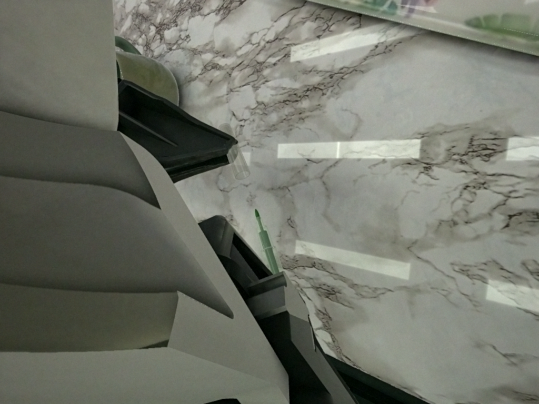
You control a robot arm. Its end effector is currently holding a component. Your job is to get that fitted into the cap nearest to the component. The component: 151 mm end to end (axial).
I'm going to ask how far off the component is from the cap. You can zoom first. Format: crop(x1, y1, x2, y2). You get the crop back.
crop(210, 150, 320, 260)
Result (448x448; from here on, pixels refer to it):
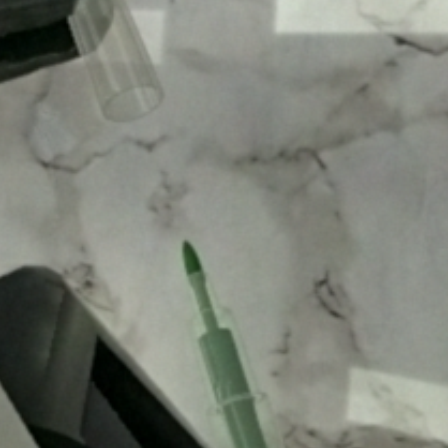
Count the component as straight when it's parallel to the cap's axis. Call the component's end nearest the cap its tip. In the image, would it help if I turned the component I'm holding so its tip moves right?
No
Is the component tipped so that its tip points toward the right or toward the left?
Its tip points toward the right.
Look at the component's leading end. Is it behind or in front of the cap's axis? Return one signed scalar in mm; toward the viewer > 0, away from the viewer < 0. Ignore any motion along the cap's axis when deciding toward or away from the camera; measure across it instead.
-6.5
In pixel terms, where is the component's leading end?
(185, 240)
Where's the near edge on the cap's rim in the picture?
(128, 90)
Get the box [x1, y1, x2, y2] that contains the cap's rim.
[107, 87, 159, 119]
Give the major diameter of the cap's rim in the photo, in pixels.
54
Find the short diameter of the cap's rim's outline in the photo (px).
27
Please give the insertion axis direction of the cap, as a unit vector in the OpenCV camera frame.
[-0.36, -0.85, 0.39]
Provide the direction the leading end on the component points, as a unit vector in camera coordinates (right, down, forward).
[-0.29, -0.87, 0.39]
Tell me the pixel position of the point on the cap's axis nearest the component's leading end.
(181, 224)
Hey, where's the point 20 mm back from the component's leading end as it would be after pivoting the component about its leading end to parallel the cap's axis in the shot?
(230, 356)
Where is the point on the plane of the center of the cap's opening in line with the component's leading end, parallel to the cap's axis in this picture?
(138, 122)
